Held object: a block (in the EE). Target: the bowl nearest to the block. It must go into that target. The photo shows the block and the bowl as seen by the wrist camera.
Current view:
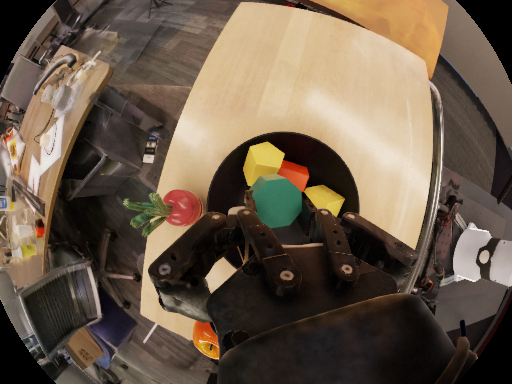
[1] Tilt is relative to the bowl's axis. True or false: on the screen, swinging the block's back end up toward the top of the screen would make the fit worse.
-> False
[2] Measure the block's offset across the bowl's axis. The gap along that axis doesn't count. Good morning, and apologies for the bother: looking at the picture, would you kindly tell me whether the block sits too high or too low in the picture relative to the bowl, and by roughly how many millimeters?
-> Too high, by 16.0 mm
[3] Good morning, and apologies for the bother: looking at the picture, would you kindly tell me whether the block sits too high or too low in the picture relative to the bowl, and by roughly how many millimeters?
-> Too high, by 16.0 mm
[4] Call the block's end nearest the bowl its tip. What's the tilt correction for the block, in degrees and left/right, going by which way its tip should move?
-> 11° right
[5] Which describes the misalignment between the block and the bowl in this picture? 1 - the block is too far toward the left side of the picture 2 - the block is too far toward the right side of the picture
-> 1
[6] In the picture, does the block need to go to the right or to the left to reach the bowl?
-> It needs to go to the right.
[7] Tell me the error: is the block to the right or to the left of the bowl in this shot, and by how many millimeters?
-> To the left, 15.9 millimeters
